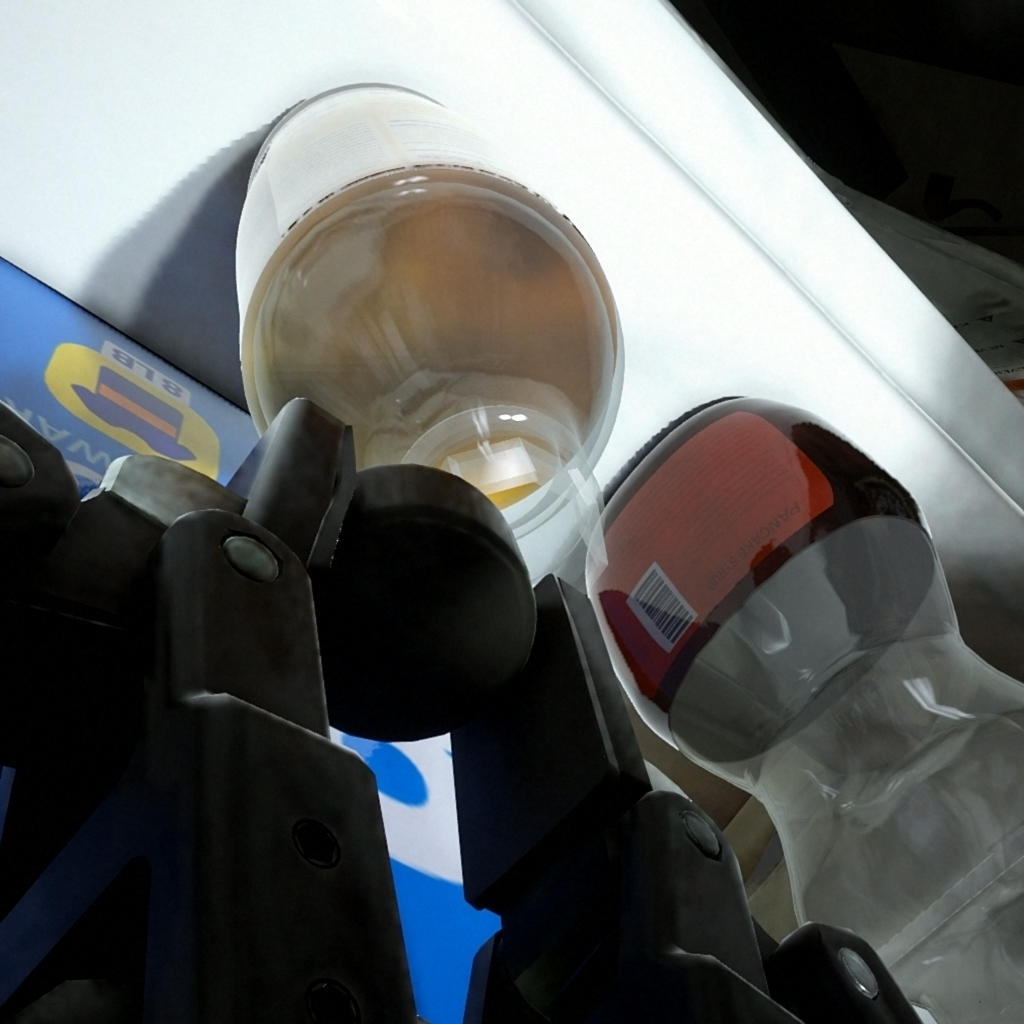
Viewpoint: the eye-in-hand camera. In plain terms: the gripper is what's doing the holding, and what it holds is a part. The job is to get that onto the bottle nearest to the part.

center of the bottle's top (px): (516, 560)
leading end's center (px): (396, 581)
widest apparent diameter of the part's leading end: 254 px
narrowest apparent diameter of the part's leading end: 227 px
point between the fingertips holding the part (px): (405, 554)
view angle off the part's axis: 26°
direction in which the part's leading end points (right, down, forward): [-0.18, -0.36, 0.91]
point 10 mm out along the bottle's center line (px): (534, 603)
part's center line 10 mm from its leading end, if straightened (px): (407, 629)
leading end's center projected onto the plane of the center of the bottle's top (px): (393, 564)
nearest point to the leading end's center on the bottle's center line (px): (522, 576)
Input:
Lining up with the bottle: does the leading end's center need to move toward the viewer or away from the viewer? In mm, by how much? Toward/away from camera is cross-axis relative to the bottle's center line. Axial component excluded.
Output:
away, 4.7 mm
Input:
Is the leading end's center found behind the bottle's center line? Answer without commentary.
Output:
no
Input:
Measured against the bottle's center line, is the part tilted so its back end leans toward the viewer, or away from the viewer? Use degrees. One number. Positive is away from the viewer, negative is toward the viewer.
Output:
-7
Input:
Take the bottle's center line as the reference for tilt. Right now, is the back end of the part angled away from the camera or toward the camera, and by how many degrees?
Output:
Toward the camera, 7 degrees
